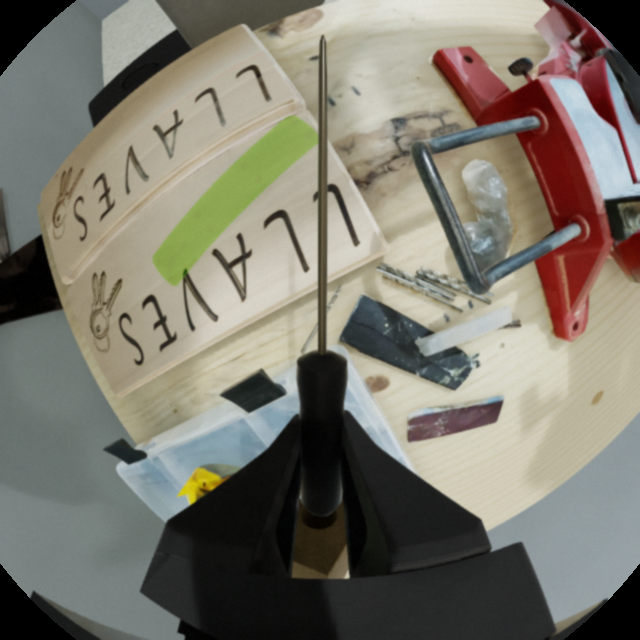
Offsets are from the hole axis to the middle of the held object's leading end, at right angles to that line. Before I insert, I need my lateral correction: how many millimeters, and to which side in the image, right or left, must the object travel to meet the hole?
1.4 mm, left
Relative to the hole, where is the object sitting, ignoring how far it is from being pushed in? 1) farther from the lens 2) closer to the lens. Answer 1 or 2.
2
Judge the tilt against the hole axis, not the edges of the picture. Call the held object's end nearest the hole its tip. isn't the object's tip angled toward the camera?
no
